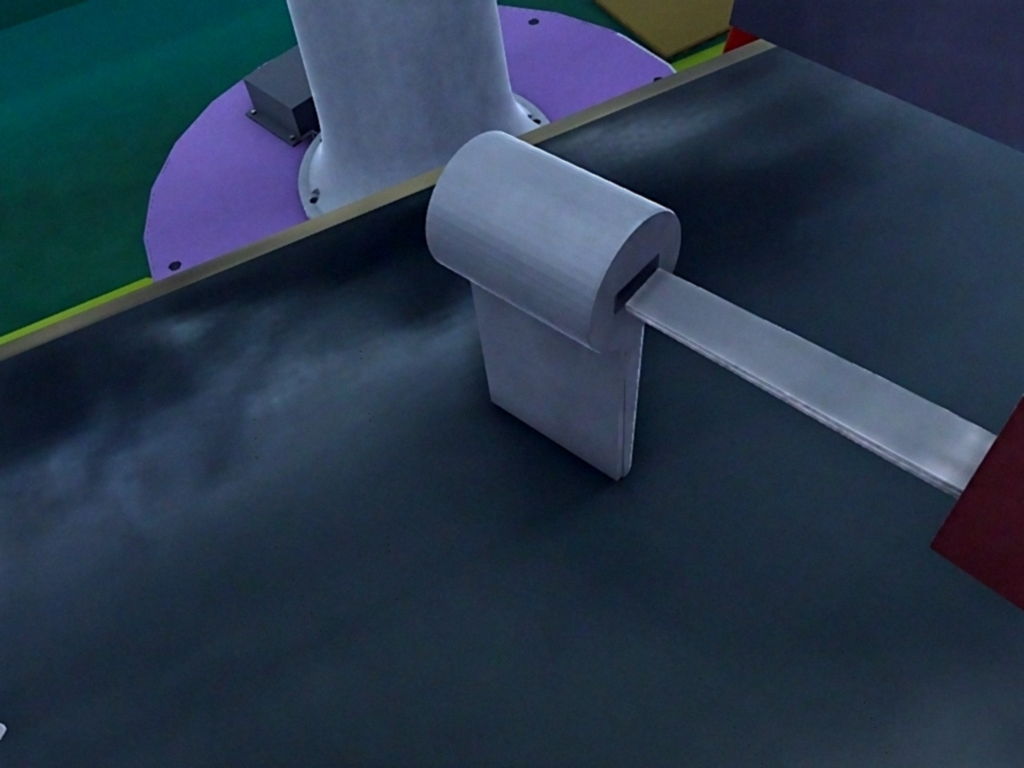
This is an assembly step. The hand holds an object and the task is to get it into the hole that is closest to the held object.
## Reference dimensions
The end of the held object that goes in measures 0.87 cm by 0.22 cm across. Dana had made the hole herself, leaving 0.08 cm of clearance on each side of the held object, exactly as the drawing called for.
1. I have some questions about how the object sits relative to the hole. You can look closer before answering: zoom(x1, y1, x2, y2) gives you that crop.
zoom(610, 140, 900, 430)
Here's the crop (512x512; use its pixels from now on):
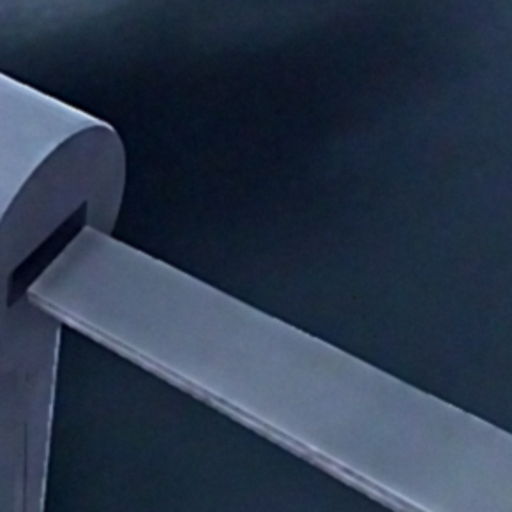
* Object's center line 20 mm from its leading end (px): (256, 371)
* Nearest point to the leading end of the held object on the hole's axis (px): (61, 261)
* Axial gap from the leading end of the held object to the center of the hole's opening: 1.5 mm

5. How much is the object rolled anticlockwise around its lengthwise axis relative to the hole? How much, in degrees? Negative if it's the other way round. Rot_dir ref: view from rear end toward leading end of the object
11

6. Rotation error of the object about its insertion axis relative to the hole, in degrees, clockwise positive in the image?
-11
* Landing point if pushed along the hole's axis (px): (43, 256)
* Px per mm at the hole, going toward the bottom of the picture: 11.8
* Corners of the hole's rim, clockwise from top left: (11, 272), (83, 203), (81, 236), (10, 304)
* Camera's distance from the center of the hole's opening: 14.6 cm
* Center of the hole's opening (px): (47, 254)

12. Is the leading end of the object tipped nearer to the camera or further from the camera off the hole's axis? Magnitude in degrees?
5° further

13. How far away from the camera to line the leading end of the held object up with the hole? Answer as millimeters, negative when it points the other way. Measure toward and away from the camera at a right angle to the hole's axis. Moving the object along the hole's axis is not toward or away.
0.5
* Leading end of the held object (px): (58, 263)
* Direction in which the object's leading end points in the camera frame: [-0.71, -0.48, 0.52]

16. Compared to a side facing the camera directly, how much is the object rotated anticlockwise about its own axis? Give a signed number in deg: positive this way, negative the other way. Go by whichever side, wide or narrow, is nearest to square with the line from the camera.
-28
